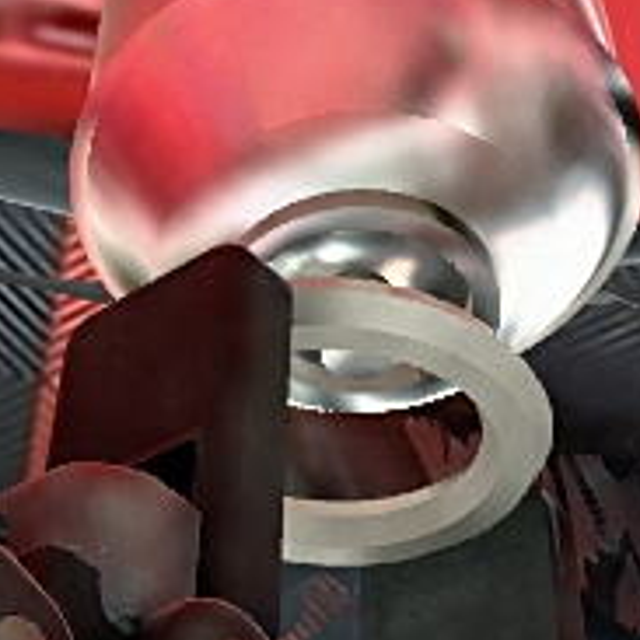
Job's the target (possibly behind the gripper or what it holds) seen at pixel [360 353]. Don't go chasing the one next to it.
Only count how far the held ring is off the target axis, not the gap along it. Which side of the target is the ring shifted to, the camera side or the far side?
The camera side, 5.6 mm.

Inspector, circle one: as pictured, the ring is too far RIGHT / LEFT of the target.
Left

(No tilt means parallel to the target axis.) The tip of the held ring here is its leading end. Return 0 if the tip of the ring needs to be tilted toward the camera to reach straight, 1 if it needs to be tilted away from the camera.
1

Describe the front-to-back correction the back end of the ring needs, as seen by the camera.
Leaning toward the camera

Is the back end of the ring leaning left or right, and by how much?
Left, 3°

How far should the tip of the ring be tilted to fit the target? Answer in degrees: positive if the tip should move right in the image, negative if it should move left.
-3°
